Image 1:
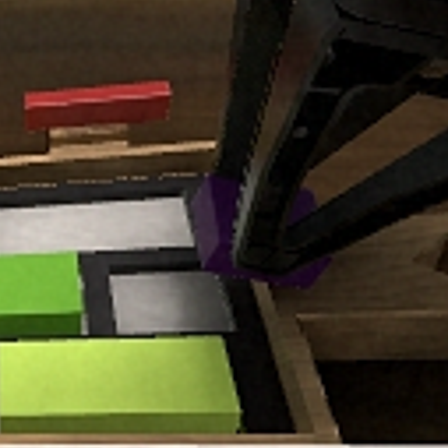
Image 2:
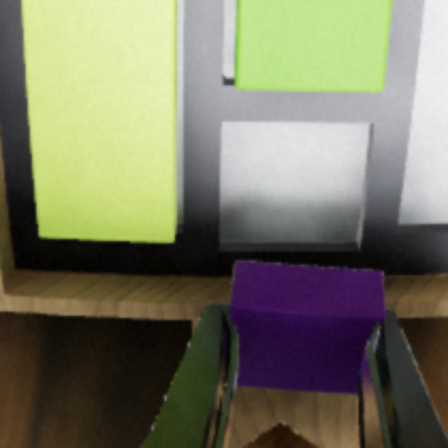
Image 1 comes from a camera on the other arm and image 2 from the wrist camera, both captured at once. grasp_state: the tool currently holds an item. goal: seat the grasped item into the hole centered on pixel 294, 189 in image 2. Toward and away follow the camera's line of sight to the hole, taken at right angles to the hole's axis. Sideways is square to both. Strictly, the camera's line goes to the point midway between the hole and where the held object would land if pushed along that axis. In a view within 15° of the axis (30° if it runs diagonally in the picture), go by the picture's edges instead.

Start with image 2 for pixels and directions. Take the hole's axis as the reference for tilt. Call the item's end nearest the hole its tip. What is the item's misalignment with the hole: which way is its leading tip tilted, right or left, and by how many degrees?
Right, 8.7 degrees

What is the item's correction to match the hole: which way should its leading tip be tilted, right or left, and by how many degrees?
Left, 8.7 degrees

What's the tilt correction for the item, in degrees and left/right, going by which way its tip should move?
8.7° left

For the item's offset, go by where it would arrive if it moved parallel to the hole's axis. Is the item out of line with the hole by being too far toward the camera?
No

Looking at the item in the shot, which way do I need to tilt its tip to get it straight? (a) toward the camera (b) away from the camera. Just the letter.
b

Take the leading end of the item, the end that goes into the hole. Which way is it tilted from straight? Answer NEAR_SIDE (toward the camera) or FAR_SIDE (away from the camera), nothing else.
NEAR_SIDE
